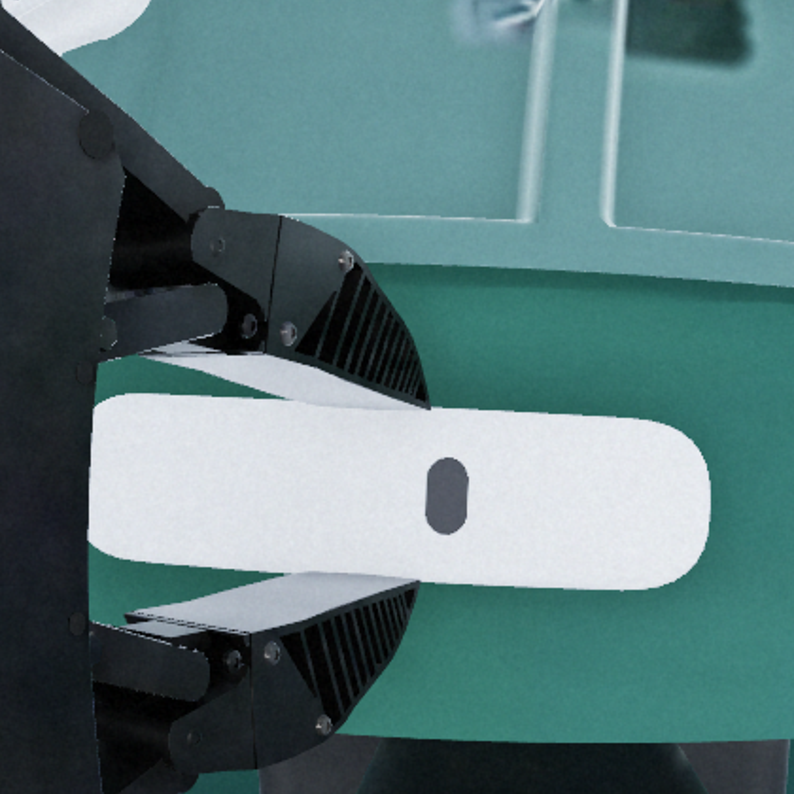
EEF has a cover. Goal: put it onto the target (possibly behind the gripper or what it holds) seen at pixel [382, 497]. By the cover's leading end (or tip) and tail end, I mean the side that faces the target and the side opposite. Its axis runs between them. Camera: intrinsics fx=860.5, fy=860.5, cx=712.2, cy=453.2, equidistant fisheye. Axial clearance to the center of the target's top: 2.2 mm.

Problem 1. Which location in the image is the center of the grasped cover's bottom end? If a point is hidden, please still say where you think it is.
(370, 491)
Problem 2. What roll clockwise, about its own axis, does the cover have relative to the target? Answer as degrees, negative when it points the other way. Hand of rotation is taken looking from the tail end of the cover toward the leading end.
0
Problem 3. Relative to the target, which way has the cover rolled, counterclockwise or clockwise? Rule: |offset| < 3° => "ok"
ok
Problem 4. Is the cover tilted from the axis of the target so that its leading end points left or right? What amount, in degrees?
right, 1°
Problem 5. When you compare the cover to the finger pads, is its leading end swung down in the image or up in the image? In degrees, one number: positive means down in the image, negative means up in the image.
0
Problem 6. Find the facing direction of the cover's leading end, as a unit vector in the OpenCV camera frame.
[-0.21, 0.03, 0.98]
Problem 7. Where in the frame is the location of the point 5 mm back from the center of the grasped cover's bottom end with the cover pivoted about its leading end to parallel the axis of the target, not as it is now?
(367, 492)
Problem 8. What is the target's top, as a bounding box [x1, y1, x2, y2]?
[88, 406, 710, 587]
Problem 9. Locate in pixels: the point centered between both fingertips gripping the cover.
(374, 492)
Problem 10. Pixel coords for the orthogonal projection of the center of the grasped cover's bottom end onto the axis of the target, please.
(381, 498)
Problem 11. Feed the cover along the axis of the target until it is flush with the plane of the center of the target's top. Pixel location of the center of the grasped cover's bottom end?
(372, 491)
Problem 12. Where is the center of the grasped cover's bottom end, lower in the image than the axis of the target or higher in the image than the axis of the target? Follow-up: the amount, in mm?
higher, 1 mm
